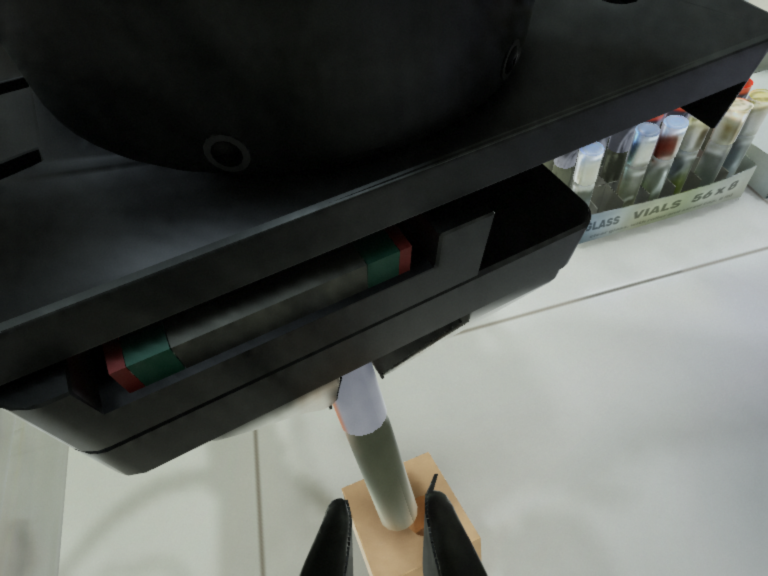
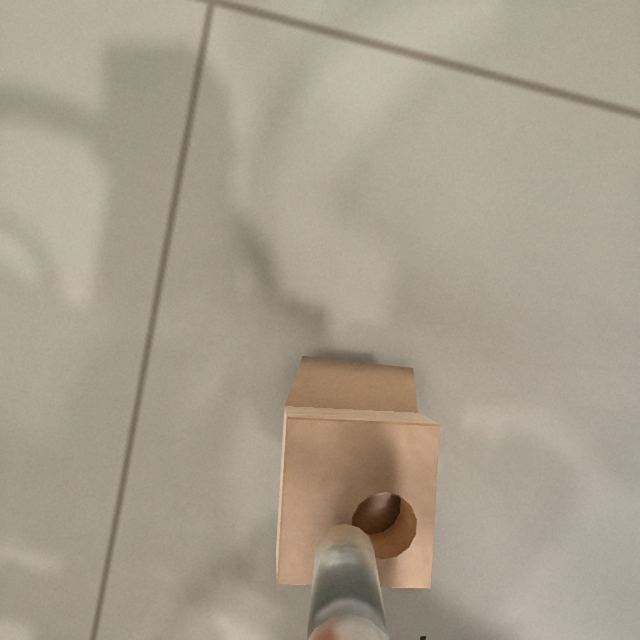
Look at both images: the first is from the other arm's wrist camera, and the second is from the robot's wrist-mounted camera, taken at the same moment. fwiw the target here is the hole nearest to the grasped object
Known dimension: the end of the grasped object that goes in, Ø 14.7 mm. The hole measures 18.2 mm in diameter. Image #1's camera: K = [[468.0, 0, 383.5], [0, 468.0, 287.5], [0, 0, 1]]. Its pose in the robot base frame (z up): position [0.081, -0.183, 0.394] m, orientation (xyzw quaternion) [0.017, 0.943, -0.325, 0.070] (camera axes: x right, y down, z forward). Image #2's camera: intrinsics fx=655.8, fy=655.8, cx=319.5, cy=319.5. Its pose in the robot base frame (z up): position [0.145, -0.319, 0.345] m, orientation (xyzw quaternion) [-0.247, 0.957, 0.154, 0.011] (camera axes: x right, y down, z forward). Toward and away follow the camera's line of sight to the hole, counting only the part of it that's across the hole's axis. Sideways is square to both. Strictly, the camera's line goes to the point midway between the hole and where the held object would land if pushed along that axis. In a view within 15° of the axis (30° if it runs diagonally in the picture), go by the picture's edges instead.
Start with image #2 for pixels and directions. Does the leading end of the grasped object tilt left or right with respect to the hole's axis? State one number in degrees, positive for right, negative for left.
+5
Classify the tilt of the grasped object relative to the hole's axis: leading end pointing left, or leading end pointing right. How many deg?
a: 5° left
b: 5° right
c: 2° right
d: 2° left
b
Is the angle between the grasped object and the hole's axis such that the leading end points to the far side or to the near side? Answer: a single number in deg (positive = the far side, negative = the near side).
+3
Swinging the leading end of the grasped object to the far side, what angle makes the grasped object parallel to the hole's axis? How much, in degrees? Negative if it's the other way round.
-3
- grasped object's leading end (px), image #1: (398, 513)
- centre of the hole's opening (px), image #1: (427, 514)
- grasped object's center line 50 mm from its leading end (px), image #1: (366, 424)
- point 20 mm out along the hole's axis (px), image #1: (423, 483)
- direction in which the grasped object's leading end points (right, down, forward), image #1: [0.22, 0.81, 0.54]
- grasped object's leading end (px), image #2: (344, 552)
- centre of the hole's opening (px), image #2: (384, 525)
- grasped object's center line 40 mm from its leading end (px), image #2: (346, 622)
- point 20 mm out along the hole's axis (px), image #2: (398, 549)
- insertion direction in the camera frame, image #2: [-0.08, 0.02, 1.00]
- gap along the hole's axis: 13.7 mm
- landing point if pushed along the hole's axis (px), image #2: (338, 535)
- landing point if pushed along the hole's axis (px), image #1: (402, 534)
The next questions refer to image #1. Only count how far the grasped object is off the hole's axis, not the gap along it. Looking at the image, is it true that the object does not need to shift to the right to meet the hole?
No
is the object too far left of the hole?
yes
